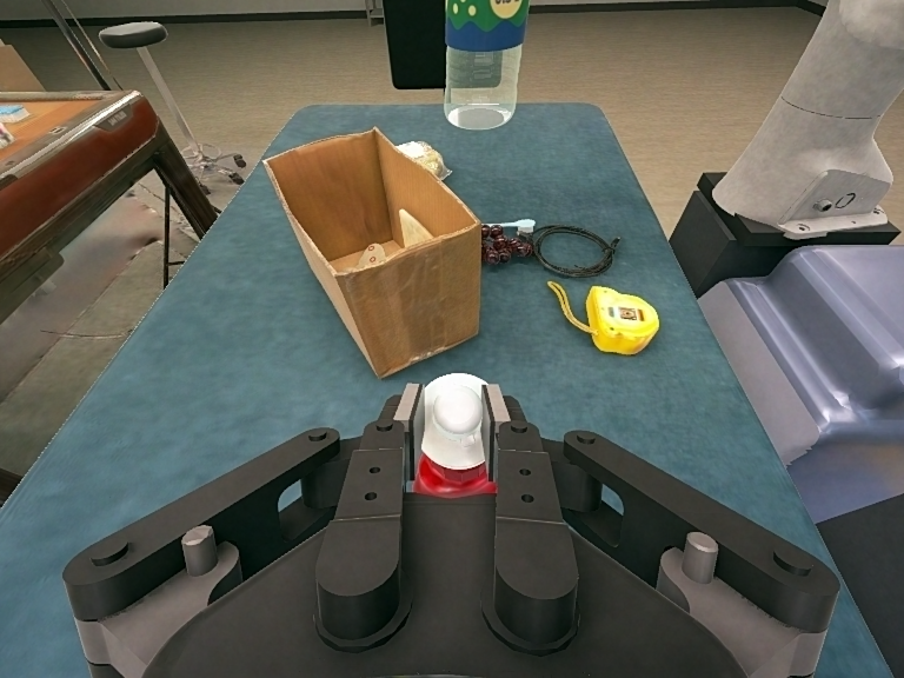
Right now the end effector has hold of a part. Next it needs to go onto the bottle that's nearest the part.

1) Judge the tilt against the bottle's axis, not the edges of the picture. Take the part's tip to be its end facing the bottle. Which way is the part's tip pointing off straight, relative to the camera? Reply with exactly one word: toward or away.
away

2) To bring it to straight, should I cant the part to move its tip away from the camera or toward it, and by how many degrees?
Tip toward the camera, 16°

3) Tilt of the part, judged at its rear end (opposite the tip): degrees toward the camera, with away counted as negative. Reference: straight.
16°

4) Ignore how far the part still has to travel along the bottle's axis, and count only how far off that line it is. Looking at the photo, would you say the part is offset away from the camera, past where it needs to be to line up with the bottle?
No

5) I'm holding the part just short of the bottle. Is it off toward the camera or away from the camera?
It's off toward the camera.
